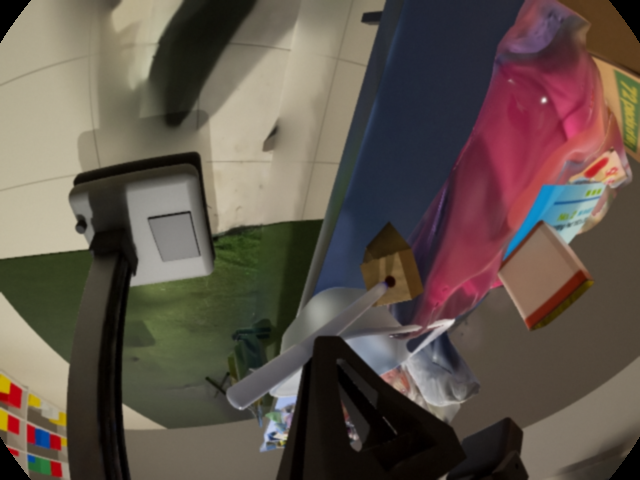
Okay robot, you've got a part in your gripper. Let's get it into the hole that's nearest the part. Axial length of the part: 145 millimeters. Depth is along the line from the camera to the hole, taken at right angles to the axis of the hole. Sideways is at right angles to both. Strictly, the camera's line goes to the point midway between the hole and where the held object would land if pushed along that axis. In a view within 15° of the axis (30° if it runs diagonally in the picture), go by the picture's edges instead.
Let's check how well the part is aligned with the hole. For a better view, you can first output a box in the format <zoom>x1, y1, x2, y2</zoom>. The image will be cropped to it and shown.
<zoom>330, 230, 430, 330</zoom>
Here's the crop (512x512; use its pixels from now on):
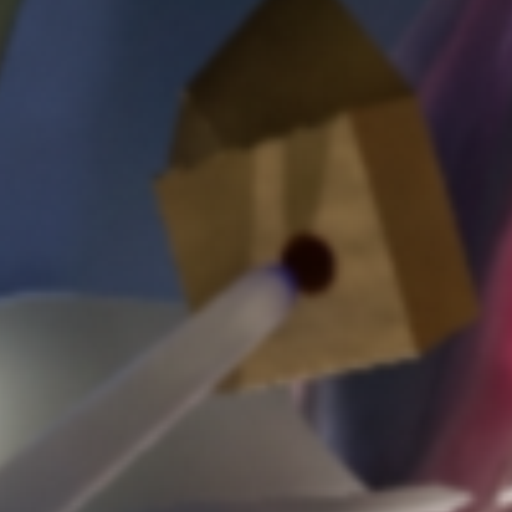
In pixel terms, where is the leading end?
[278, 284]
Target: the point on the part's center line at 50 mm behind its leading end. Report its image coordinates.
[124, 416]
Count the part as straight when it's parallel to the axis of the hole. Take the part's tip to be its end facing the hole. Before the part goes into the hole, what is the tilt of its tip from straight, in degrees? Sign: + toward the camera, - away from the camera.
-5°
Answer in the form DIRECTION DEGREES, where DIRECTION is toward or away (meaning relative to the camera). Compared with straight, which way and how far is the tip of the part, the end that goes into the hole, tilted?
away 5
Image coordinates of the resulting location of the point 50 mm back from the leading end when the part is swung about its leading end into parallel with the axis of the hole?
[74, 366]
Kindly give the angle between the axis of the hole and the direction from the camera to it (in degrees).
31°
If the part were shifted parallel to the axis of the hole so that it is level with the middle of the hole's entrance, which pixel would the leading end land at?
[286, 280]
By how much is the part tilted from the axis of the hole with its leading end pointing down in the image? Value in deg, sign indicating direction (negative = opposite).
-9
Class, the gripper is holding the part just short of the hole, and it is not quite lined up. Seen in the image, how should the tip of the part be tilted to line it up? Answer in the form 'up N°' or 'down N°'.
down 9°
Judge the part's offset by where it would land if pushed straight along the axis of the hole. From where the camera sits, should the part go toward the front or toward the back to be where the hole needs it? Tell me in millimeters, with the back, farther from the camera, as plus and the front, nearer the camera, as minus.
-4.8 mm
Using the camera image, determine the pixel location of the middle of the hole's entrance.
[308, 264]
